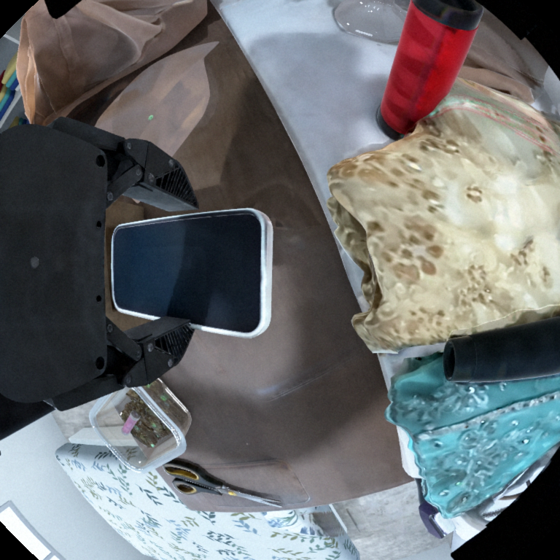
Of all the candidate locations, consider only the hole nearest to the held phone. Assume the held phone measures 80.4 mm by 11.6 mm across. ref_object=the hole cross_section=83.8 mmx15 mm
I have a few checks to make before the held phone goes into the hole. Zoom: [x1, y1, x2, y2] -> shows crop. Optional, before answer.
[40, 120, 350, 430]
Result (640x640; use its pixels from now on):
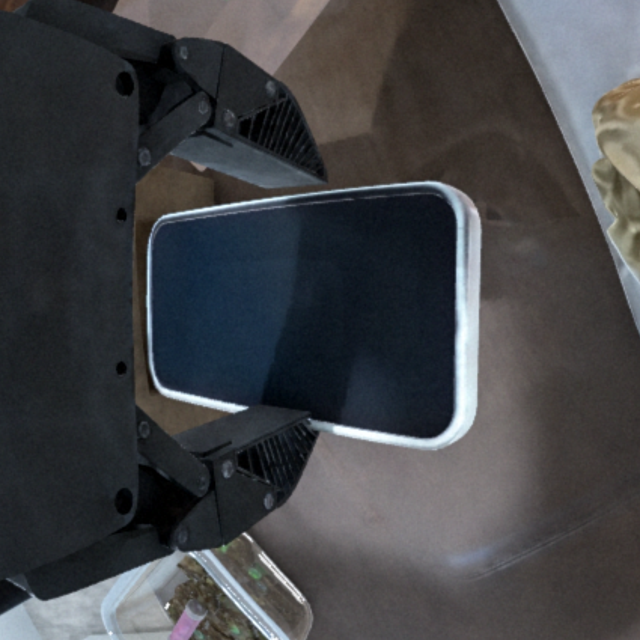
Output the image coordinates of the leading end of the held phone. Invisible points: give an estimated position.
(155, 305)
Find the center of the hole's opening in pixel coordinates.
(150, 305)
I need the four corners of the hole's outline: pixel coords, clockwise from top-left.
(135, 214), (156, 217), (171, 391), (149, 397)
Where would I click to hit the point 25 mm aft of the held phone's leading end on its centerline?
(185, 306)
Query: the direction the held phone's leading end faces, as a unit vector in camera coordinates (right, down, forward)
[-0.94, -0.05, 0.34]
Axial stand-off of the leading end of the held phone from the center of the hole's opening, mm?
4.1 mm
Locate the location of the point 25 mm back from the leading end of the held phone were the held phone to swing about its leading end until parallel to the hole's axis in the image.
(192, 300)
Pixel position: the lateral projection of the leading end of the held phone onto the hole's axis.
(156, 304)
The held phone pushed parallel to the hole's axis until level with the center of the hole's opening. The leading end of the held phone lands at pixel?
(149, 306)
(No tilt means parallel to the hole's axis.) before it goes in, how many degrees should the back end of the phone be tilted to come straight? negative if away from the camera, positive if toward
-11°
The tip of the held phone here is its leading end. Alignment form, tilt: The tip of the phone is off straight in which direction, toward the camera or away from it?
The tip is off straight by 11° away from the camera.
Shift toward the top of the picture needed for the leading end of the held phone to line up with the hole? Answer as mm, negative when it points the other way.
0.5
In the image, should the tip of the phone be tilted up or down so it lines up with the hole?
down
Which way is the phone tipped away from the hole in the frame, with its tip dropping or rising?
rising
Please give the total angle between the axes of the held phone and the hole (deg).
13
